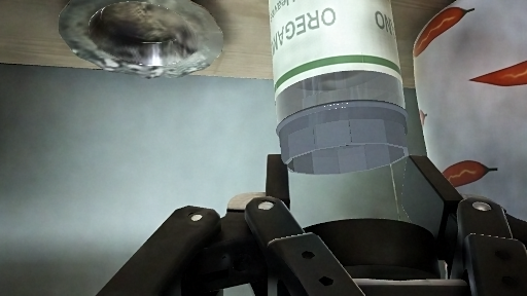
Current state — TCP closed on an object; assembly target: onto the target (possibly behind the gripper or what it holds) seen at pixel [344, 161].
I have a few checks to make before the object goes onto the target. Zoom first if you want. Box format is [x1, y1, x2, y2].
[220, 26, 490, 296]
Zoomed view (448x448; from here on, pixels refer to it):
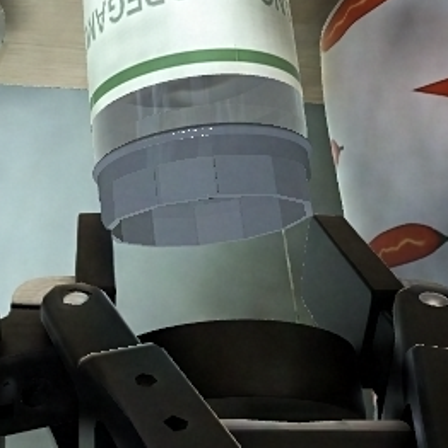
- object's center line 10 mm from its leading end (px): [230, 414]
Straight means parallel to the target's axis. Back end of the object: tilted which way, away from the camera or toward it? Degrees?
Toward the camera, 15°
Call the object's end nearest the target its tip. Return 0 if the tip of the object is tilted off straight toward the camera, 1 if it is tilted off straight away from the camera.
1
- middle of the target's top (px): [206, 224]
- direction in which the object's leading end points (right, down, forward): [0.01, -0.86, 0.51]
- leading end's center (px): [225, 364]
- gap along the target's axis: 29.6 mm
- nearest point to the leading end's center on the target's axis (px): [224, 364]
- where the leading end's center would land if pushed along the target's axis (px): [207, 224]
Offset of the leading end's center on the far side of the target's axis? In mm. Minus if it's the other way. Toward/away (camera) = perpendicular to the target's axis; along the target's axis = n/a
-0.1
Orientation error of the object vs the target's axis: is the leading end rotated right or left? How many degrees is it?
right, 1°
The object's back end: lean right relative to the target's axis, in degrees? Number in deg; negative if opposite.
-1
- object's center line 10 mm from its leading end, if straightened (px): [231, 415]
